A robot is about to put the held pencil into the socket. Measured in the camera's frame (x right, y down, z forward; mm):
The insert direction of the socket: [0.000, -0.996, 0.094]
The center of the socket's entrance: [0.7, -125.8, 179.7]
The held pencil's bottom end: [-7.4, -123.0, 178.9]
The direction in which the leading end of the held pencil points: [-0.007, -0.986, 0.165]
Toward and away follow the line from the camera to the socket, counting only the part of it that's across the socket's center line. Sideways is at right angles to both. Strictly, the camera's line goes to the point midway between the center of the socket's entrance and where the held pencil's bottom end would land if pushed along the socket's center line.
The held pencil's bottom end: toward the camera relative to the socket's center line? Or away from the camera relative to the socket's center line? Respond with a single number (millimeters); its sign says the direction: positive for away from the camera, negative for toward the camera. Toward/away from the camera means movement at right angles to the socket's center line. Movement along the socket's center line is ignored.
-0.4
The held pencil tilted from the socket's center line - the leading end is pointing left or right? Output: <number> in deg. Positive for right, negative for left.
0
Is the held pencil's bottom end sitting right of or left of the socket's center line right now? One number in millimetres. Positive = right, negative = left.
-8.1
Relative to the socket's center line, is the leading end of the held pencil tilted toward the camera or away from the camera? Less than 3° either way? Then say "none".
Away
